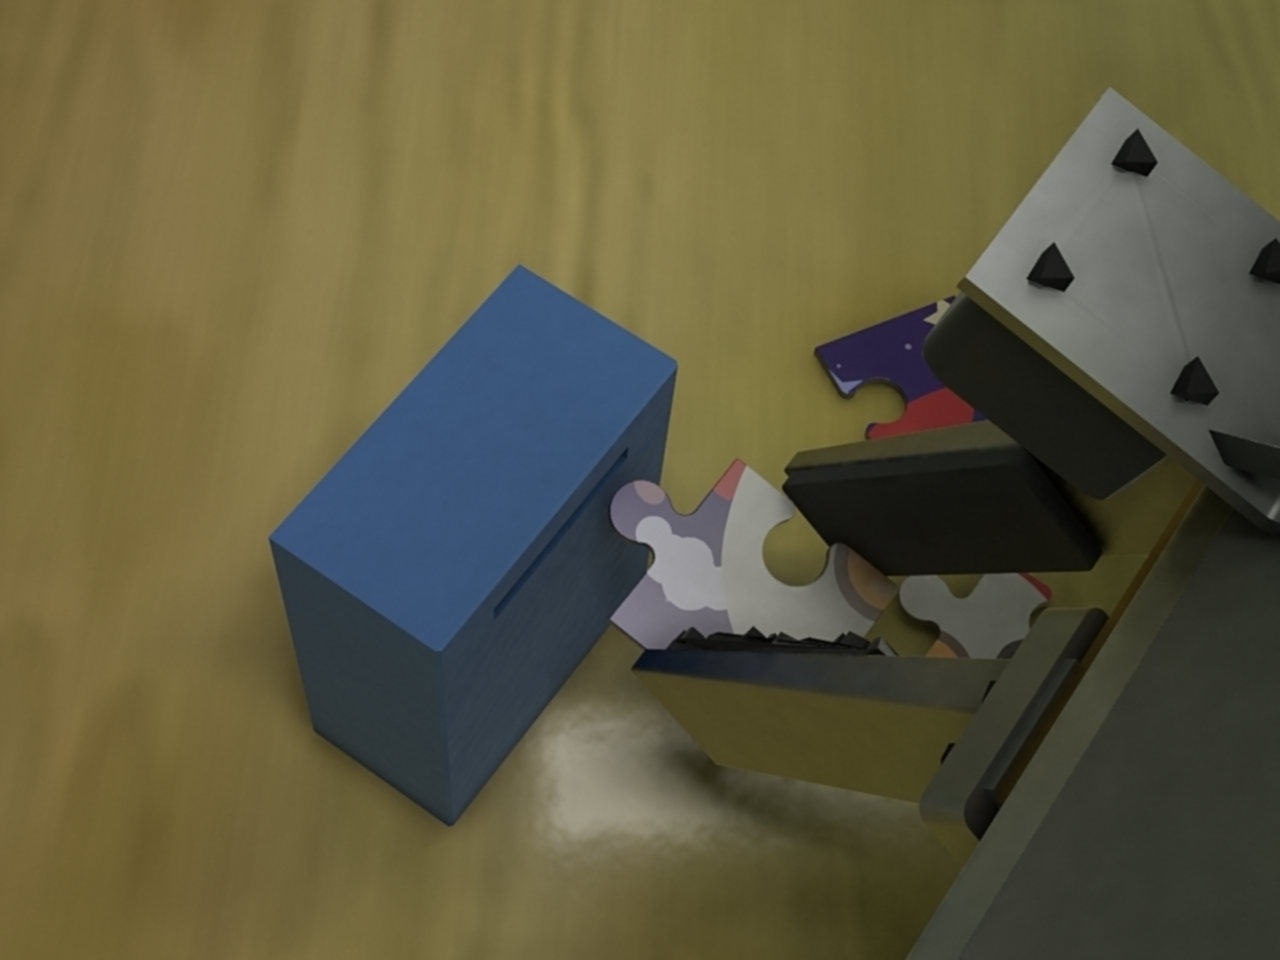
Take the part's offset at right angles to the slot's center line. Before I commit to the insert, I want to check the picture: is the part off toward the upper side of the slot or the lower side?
It's off toward the upper side in the picture.
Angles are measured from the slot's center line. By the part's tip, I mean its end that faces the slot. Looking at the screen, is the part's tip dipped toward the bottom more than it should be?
No
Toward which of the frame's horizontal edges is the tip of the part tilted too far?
Toward the top edge
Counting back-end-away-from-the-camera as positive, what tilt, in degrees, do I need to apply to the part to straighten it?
-12 degrees
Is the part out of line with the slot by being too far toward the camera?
No
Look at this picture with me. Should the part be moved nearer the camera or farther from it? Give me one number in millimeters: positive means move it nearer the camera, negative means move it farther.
+8.2 mm
